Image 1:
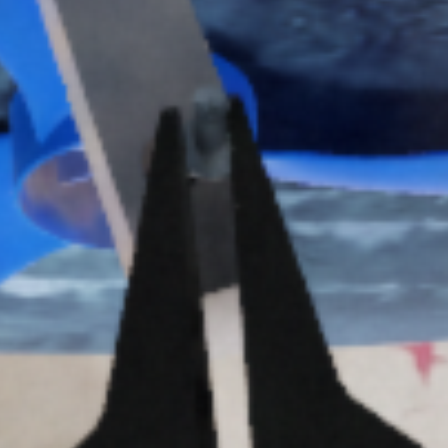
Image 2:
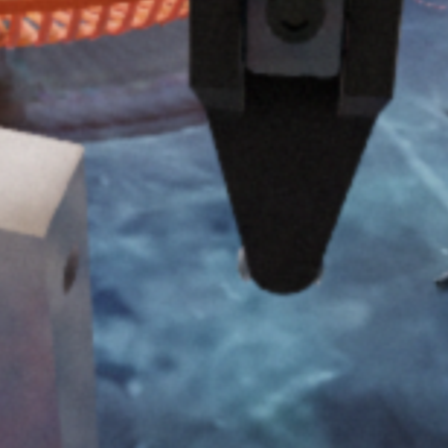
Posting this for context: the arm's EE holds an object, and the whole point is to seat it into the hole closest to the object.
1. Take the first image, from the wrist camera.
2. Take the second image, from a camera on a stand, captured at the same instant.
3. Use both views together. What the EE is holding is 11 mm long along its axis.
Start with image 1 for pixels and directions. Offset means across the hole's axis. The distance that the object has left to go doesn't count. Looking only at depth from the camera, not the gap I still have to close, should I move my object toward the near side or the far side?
Toward the far side.
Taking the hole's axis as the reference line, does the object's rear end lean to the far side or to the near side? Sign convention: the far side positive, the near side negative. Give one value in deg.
2
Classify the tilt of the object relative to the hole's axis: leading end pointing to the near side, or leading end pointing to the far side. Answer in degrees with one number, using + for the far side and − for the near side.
-2
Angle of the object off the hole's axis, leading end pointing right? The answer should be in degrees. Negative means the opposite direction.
0
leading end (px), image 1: (209, 157)
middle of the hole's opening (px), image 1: (172, 160)
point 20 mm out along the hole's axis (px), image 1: (170, 72)
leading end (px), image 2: (238, 252)
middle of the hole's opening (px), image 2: (71, 268)
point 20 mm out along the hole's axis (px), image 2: (219, 299)
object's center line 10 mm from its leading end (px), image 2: (317, 271)
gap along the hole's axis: 21.9 mm
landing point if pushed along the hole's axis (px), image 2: (67, 216)
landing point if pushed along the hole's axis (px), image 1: (206, 245)
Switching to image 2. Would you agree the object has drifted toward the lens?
Yes
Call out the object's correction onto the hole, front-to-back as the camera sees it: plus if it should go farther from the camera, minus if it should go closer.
+8.7 mm
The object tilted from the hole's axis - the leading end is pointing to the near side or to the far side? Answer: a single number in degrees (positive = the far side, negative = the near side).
-1
